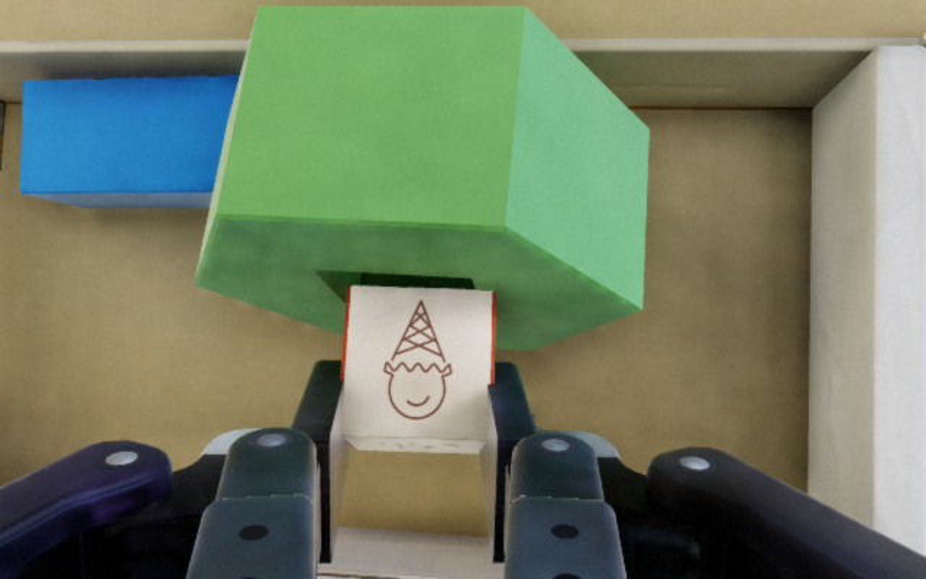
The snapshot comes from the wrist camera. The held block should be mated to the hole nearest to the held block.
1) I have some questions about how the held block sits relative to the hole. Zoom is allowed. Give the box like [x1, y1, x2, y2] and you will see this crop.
[250, 170, 570, 490]
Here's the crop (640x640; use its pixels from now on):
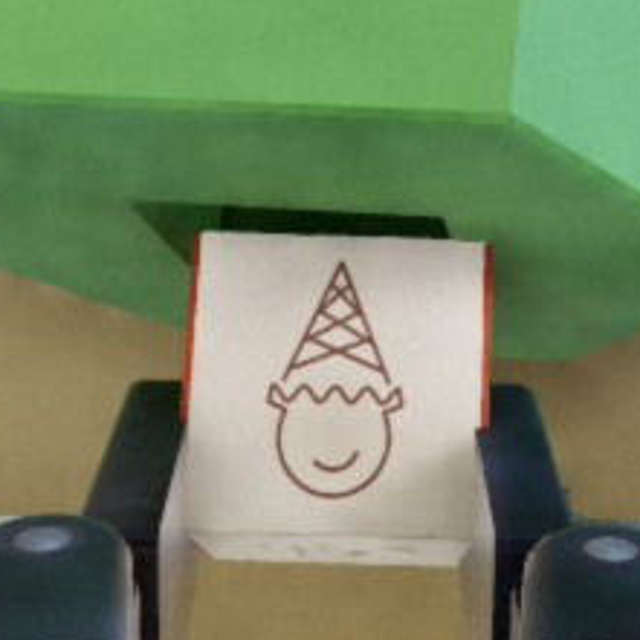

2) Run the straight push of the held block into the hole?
No. Swing the held block's tail end 4° left, pivoting on its leading end. Roll it 9° counterclockwise, as seen from its tail end. Shift the held block 3.4 mm left. Then guide it straight in.
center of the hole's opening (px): [315, 257]
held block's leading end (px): [347, 274]
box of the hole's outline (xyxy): [124, 199, 479, 306]
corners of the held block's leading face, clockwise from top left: [193, 229], [492, 239], [477, 311], [224, 303]
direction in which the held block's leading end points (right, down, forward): [0.03, -0.96, 0.28]
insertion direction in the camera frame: [0.10, -0.95, 0.29]
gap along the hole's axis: 1.4 mm
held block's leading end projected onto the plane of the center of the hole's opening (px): [349, 261]
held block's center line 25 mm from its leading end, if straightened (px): [317, 522]
